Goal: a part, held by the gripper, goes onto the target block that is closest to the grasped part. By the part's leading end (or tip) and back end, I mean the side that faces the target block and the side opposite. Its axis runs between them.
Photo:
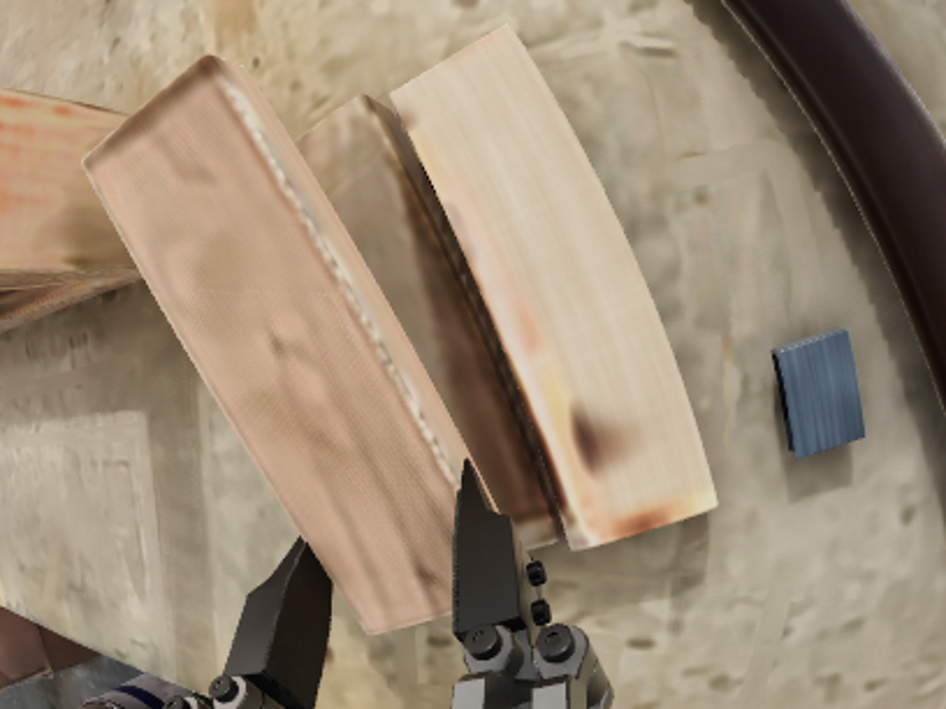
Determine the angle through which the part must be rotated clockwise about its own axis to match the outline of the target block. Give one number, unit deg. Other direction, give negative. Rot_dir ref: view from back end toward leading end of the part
1
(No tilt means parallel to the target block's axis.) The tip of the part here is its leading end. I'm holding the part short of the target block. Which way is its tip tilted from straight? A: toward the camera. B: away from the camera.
B
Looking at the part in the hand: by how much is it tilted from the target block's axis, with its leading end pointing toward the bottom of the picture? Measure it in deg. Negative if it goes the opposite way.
-14
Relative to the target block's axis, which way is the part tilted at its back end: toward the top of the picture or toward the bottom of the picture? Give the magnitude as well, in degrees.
Down, 14°
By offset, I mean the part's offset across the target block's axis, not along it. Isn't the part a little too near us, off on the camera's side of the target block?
No
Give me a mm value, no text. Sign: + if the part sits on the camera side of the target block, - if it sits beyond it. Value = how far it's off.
-7.0
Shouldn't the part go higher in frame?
Yes
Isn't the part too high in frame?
No
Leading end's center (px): x=322, y=352
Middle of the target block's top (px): x=397, y=334
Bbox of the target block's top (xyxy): [254, 89, 561, 580]
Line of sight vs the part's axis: 24°
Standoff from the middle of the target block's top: 34.7 mm
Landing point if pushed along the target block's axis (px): x=378, y=344
